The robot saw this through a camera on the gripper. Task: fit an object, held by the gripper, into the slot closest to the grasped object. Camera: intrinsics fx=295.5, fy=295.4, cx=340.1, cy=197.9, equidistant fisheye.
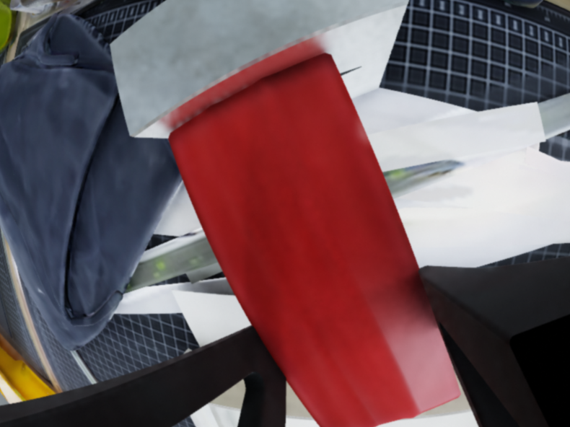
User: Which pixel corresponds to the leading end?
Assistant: [241, 92]
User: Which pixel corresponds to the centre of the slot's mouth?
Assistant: [291, 95]
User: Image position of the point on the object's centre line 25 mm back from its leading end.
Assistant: [282, 194]
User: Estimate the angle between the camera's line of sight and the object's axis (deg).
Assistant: 69
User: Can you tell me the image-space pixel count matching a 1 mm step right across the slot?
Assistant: 3.4
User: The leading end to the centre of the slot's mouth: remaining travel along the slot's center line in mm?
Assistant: 0.3 mm
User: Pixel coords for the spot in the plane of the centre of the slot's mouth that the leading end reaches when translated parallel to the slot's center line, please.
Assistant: [240, 91]
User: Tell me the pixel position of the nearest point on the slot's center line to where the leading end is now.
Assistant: [292, 96]
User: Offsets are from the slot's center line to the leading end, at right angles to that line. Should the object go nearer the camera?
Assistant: No
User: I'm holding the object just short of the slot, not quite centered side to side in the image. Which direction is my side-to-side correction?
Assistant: Rightward.
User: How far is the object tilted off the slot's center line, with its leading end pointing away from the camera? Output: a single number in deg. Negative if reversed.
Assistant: 1
